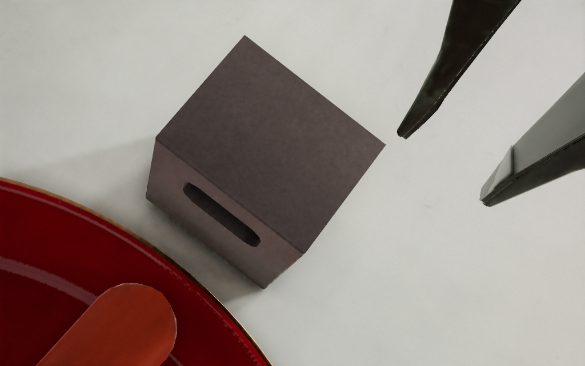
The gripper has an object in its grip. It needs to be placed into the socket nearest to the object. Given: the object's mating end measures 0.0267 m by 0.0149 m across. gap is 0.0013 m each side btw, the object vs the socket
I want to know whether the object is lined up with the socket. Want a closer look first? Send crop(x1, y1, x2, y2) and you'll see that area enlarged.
crop(40, 116, 290, 366)
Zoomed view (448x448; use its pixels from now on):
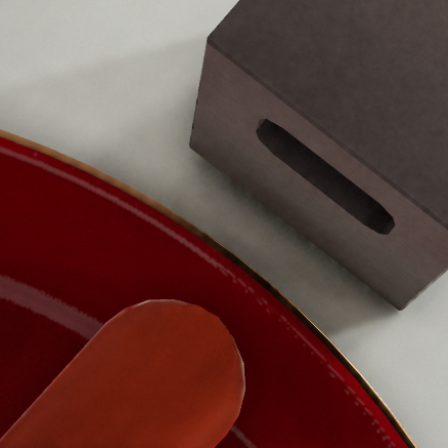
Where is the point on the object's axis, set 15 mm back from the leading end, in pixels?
[155, 391]
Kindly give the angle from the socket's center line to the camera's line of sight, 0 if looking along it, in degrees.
75 degrees
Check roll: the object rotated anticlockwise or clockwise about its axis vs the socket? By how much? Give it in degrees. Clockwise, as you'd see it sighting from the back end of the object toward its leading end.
Anticlockwise, 2 degrees
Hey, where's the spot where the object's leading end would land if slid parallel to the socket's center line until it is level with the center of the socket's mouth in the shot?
[326, 187]
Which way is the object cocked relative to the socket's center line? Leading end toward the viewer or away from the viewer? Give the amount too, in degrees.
Toward, 2 degrees
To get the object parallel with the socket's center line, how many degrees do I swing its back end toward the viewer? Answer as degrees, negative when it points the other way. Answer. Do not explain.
2
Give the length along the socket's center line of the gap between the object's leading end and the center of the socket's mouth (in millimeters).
30.1 mm
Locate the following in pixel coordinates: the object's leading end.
[218, 323]
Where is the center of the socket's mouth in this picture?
[324, 177]
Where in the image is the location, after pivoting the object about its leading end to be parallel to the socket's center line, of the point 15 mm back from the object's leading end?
[161, 395]
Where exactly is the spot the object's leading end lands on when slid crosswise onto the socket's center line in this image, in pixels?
[214, 315]
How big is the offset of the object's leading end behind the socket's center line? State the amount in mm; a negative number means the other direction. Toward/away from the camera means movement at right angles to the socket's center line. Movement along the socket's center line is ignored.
4.3
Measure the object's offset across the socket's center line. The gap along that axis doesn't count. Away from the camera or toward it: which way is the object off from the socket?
away
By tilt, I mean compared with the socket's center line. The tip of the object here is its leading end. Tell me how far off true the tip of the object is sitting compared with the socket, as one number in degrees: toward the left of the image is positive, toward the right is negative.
-4°
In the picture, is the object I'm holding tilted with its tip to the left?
No
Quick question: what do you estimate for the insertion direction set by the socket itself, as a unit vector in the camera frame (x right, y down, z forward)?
[0.58, -0.74, 0.34]
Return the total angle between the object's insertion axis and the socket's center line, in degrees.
5 degrees
